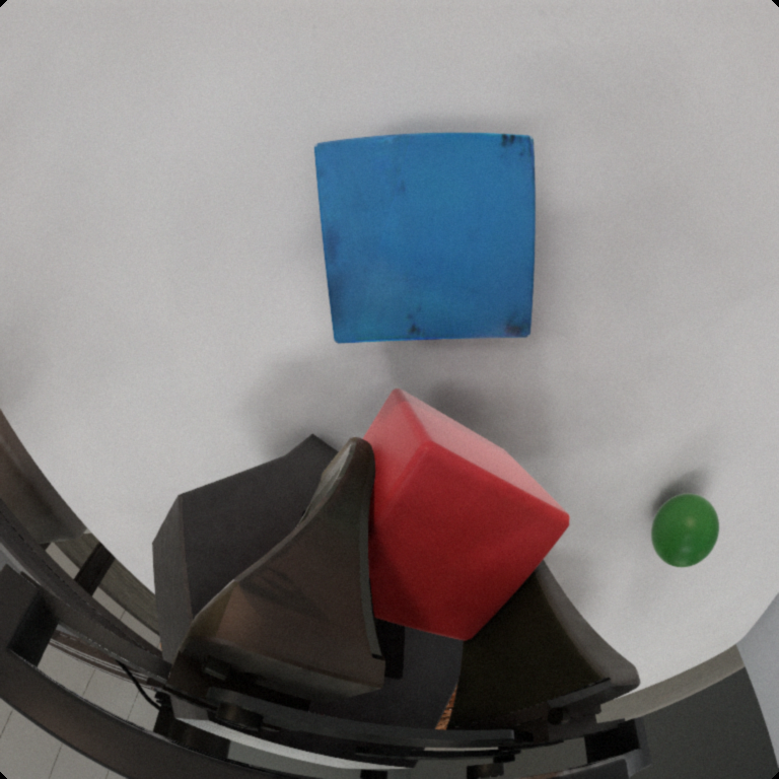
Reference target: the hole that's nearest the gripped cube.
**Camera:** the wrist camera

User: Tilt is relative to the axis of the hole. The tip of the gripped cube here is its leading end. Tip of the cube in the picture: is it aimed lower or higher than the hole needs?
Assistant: lower
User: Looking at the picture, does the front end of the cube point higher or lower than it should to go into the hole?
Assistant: lower
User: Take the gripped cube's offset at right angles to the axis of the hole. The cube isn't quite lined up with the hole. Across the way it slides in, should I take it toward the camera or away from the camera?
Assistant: toward
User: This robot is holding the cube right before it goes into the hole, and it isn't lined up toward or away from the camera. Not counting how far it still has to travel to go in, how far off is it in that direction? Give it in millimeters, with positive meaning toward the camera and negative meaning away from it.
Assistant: -2.3 mm
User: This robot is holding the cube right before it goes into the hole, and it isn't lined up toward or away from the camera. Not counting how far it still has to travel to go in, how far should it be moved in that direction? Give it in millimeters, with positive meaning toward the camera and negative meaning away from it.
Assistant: +2.3 mm
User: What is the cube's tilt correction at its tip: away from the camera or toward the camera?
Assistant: The tip needs 8° away from the camera.
